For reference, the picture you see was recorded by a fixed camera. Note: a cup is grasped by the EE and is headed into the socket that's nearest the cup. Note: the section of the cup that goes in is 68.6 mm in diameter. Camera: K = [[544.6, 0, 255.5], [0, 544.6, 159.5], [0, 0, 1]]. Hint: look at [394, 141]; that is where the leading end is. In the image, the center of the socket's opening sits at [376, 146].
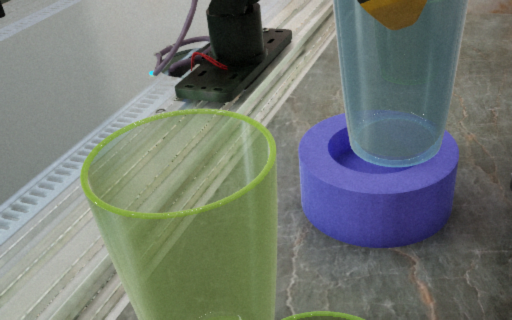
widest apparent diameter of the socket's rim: 99 px
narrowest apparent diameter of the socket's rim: 52 px
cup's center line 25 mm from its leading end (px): [395, 111]
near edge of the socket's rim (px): [374, 173]
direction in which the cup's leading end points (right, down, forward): [0.12, 0.80, 0.58]
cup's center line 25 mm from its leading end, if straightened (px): [396, 110]
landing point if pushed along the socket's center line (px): [394, 145]

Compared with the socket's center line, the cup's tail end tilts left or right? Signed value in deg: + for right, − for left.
-1.2

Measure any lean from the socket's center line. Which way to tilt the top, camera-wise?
Away from the camera.
